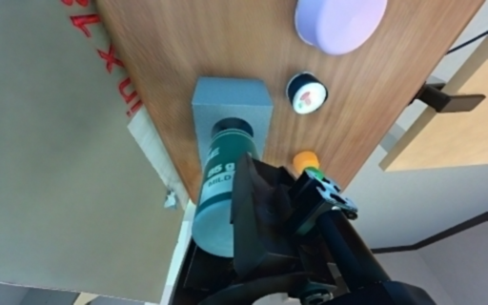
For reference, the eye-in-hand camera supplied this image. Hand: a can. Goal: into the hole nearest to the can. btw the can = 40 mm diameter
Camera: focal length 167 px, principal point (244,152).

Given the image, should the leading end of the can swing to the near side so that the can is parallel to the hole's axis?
yes
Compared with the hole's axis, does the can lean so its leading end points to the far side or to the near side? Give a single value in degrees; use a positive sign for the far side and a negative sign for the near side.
15
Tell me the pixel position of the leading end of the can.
(232,150)
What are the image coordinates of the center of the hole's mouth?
(232,135)
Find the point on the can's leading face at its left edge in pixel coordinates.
(209,151)
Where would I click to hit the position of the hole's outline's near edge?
(231,117)
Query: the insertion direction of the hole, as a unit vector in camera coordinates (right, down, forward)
[-0.08, -0.71, 0.70]
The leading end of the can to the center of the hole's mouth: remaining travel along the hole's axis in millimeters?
22.6 mm
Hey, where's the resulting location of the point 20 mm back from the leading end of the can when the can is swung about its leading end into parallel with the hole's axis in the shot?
(233,168)
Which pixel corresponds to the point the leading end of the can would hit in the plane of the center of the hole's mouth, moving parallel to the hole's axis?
(232,133)
